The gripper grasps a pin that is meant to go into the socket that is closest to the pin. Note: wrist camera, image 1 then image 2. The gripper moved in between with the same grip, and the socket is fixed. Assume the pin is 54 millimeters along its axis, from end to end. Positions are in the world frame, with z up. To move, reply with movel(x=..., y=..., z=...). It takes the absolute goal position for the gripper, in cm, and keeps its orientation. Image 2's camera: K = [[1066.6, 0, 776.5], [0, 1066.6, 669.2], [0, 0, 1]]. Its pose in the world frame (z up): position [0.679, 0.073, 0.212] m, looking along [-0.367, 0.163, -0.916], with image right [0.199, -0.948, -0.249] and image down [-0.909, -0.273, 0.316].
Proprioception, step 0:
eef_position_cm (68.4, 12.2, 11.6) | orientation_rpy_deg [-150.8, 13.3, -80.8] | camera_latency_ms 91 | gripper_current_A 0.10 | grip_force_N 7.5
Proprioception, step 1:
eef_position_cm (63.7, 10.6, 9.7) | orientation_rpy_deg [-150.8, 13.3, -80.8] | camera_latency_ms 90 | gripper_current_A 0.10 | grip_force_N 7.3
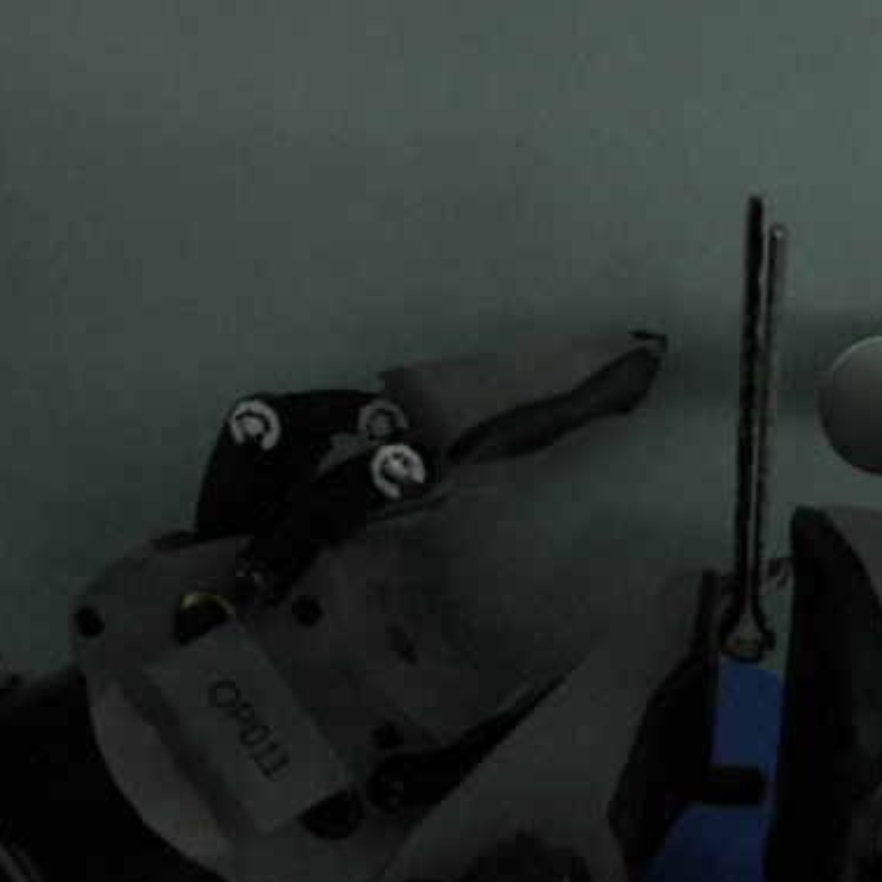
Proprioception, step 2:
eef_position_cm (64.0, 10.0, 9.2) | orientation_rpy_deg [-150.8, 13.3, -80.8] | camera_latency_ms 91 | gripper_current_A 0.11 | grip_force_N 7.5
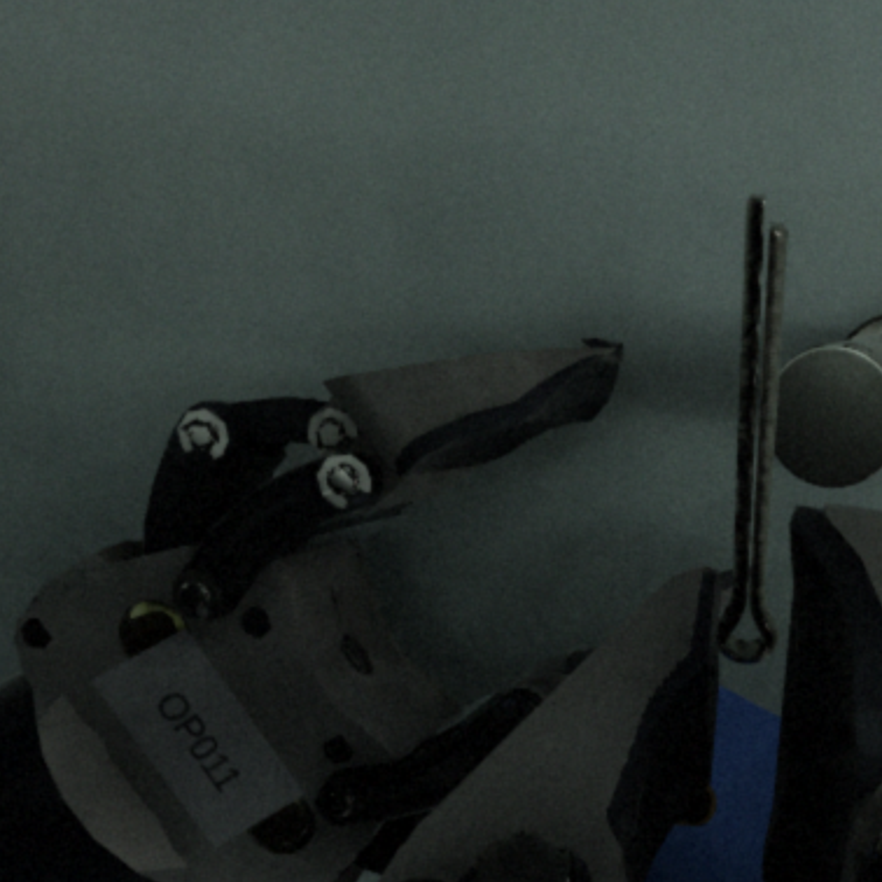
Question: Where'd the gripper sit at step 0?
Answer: (68.4, 12.2, 11.6)
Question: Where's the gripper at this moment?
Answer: (64.0, 10.0, 9.2)
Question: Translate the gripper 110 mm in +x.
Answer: movel(x=75.0, y=10.0, z=9.2)
